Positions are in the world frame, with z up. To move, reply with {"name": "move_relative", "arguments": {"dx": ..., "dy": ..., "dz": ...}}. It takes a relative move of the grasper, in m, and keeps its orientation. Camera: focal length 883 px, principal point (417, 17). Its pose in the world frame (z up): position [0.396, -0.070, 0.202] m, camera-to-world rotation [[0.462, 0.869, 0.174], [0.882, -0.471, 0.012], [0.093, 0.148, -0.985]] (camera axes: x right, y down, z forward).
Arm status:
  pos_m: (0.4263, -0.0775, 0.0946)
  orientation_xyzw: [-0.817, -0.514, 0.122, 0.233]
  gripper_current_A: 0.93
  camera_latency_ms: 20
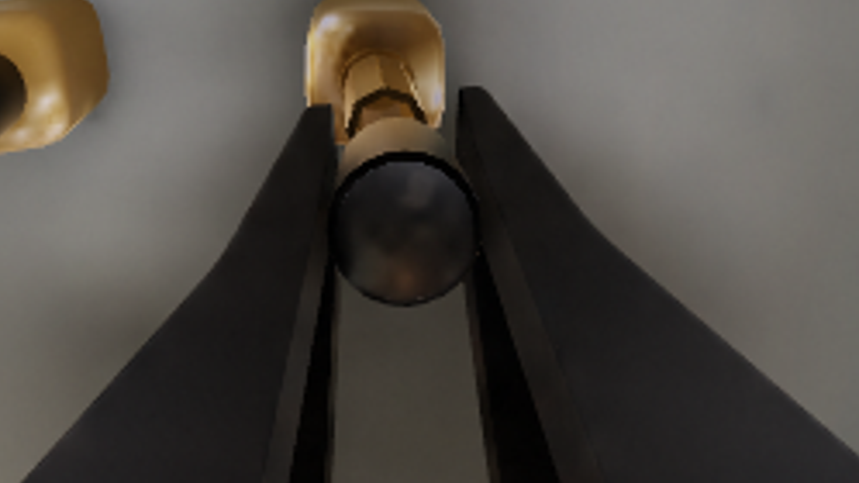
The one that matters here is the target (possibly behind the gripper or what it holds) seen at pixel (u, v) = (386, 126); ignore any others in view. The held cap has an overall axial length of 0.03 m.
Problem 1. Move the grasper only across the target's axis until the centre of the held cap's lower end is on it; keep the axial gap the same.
{"name": "move_relative", "arguments": {"dx": -0.0036, "dy": 0.0009, "dz": 0.0000}}
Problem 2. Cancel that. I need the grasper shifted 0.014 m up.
{"name": "move_relative", "arguments": {"dx": 0.0000, "dy": 0.0000, "dz": 0.0140}}
